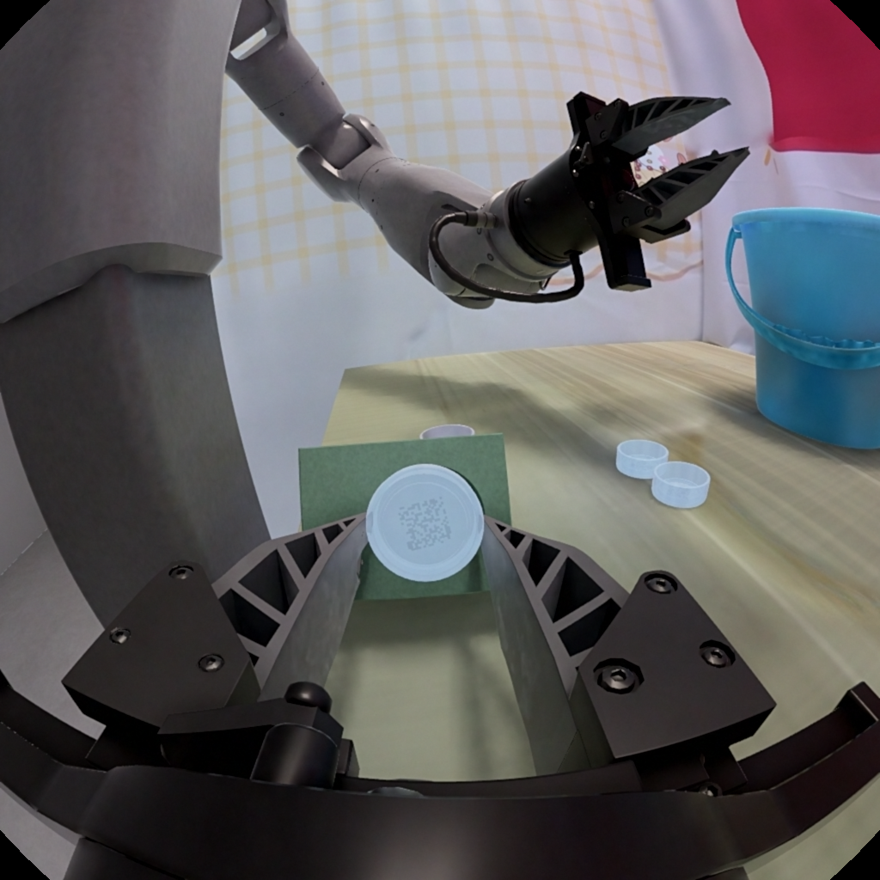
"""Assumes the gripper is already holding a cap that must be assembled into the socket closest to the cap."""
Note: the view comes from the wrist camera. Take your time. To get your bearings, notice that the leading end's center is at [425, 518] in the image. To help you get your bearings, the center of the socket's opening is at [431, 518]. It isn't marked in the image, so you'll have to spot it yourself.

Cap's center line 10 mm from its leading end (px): [424, 524]
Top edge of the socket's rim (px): [431, 464]
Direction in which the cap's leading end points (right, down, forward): [-0.01, 0.02, 1.00]
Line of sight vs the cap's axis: 10 degrees
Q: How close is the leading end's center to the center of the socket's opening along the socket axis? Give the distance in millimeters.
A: Unclear from nearly end-on: about 0 to 7 mm. A side view would settle it.
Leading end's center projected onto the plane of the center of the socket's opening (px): [425, 518]
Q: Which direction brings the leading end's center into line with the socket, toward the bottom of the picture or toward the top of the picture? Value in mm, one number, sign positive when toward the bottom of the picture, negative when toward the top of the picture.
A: 0.1
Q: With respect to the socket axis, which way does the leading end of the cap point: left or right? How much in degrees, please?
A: Right, 1 degree
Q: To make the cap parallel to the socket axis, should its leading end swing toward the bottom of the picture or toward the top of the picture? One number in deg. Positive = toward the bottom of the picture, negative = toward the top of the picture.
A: 9
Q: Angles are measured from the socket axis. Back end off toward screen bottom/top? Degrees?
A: Toward screen bottom, 9°
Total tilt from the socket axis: 9 degrees
